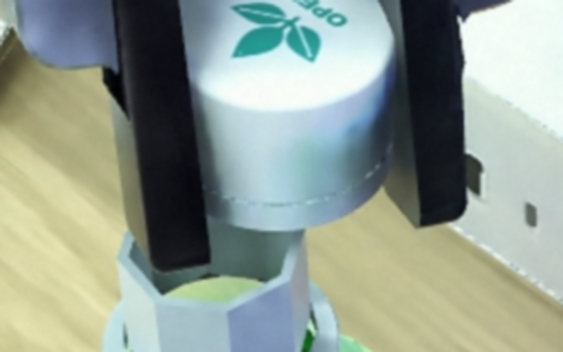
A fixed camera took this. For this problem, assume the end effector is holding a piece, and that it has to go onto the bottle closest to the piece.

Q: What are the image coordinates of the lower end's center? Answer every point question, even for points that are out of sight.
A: (278, 153)

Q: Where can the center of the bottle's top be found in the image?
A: (211, 243)

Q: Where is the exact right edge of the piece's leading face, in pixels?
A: (392, 148)

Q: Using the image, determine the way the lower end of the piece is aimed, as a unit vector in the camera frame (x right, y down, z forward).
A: [-0.04, 0.72, 0.70]

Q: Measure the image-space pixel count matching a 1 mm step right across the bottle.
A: 7.8

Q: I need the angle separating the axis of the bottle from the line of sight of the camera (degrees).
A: 44

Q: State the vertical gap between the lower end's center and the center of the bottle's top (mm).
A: 7

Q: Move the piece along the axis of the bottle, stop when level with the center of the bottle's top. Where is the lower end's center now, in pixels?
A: (281, 190)

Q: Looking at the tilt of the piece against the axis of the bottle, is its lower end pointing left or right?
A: left

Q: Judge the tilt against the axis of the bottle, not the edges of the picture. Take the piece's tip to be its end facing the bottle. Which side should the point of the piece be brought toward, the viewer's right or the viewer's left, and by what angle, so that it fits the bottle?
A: The viewer's right, 3°

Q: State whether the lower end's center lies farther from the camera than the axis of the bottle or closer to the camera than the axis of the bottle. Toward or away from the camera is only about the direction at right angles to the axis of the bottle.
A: farther

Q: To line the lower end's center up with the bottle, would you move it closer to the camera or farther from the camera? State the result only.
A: closer

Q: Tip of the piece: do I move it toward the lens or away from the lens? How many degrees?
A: Away from the lens, 2°

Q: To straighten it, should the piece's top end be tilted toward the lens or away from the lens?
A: Toward the lens, 2 degrees.
